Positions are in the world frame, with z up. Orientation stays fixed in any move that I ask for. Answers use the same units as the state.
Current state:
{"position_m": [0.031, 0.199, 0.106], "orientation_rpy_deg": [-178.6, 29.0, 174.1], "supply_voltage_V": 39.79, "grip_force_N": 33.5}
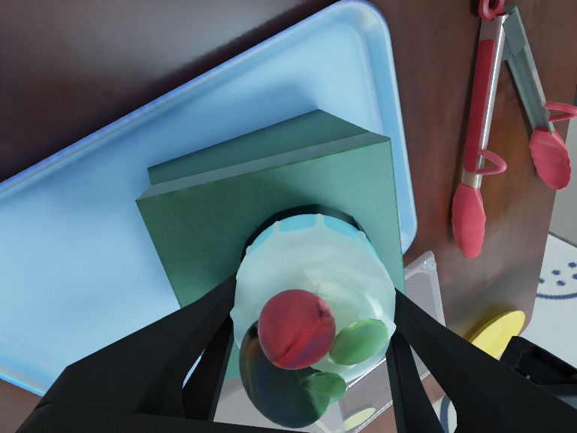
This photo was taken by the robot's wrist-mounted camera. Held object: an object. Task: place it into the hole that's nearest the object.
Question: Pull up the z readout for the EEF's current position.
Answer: 0.106 m
